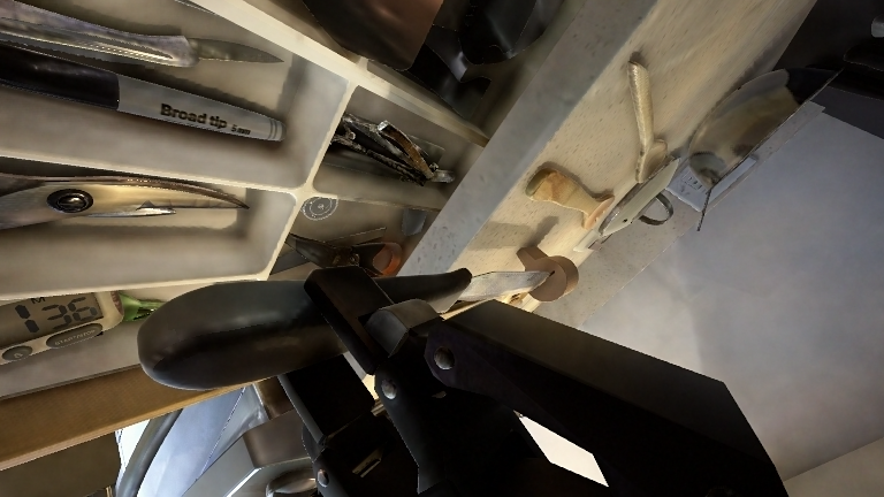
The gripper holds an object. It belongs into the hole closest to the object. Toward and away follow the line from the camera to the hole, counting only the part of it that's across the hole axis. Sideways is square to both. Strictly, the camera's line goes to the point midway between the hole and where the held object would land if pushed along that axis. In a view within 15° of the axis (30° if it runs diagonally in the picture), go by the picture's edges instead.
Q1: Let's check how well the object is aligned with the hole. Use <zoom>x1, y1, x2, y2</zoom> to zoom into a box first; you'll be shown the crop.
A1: <zoom>460, 220, 580, 340</zoom>
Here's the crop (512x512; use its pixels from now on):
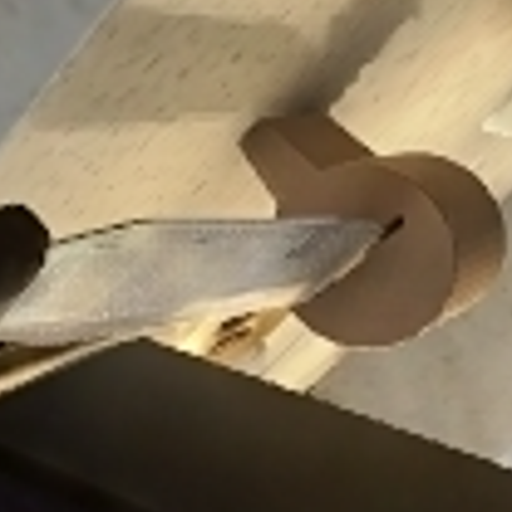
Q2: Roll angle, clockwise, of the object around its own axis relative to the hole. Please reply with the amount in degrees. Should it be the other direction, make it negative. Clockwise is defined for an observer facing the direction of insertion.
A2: -6
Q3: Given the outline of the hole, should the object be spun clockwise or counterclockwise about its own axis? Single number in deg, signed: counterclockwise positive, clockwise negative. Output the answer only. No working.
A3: -6
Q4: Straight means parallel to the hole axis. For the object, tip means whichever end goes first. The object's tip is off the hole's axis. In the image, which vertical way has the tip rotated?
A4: Down
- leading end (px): (352, 258)
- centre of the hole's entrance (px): (357, 256)
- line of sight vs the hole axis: 19°
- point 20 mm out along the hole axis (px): (328, 266)
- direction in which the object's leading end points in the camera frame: [0.60, 0.01, 0.80]
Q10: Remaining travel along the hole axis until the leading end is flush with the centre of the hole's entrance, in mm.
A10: Can't tell exactly from this far: roughly 0 to 9 mm. A closer look would settle it.
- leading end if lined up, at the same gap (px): (353, 257)
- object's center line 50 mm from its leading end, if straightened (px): (269, 287)
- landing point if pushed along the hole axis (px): (356, 256)
